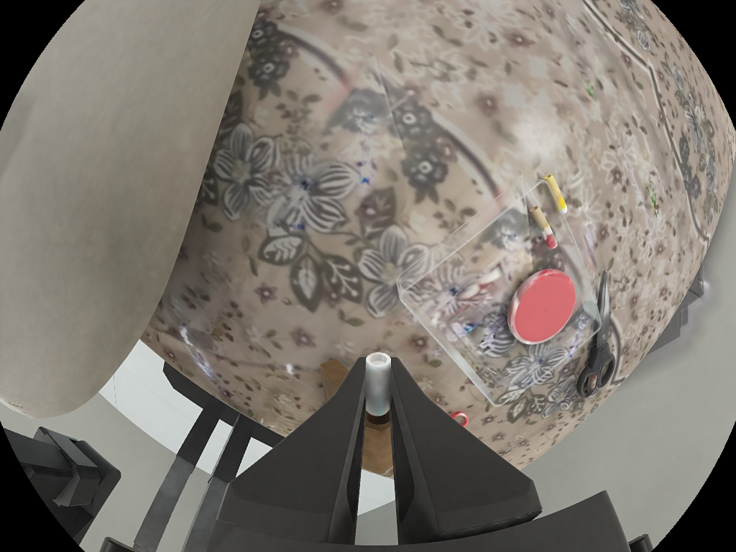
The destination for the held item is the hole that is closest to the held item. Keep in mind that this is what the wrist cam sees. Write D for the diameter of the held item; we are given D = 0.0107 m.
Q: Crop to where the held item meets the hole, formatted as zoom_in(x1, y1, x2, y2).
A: zoom_in(310, 340, 430, 460)
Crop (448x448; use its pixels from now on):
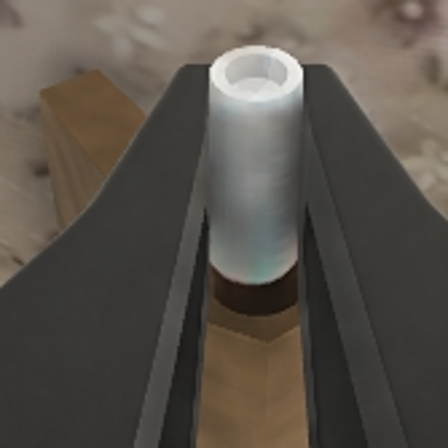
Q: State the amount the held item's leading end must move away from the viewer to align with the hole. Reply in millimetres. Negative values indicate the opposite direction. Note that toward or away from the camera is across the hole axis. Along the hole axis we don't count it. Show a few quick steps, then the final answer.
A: Leading end at (252, 256), hole at (257, 278)
Gap along the axis ≈ 6.5 mm
Pushed straight in, it lands at (251, 290)
Its miss has a component of 12.1 px toward the viewer
Scale that way ≈ 6.05 px/mm
Offset = 12.1 / 6.05 = 2.0 mm
Answer: 2.0
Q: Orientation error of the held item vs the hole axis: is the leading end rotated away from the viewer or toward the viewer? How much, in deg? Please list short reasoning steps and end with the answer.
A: Leading end at (252, 256)
20 mm back along its center line: (255, 132)
If it were straight, that would be at (254, 133)
The difference has a component of 0.7 px away from the viewer
At about 6.19 px/mm, that's 0.7 / 6.19 = 0.1 mm
Its back end leans asin(0.1 / 20) = 0° that way
Answer: 0°
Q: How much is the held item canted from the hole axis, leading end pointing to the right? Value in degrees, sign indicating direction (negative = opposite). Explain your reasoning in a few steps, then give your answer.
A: Leading end at (252, 256)
20 mm back along its center line: (255, 132)
If it were straight, that would be at (254, 133)
The difference has a component of 1.0 px to the right
At about 9.49 px/mm, that's 1.0 / 9.49 = 0.1 mm
Its back end leans asin(0.1 / 20) = 0° that way
Answer: 0
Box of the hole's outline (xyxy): [207, 242, 308, 316]
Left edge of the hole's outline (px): (206, 277)
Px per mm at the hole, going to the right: 8.2
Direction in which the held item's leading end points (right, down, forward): [0.01, 0.94, 0.35]
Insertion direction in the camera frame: [0.01, 0.93, 0.36]
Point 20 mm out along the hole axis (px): (260, 164)
